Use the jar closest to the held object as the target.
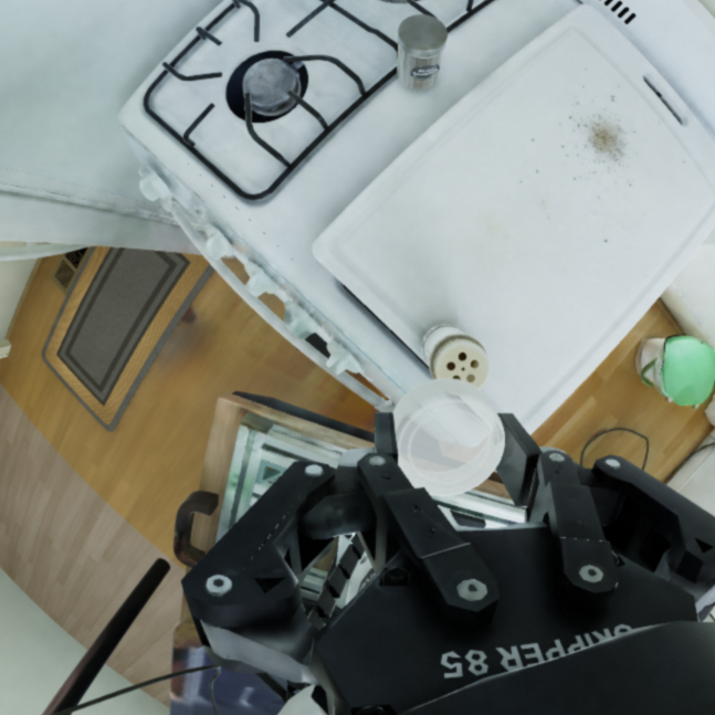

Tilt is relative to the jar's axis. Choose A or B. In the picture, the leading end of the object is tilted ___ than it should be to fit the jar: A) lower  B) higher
B
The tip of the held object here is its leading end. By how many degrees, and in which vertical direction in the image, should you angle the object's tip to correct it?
5.6° down
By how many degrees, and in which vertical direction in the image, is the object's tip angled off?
5.6° up
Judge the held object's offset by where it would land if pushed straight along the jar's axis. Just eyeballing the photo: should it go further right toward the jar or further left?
It should go further right.
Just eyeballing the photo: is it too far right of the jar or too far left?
It's too far left.
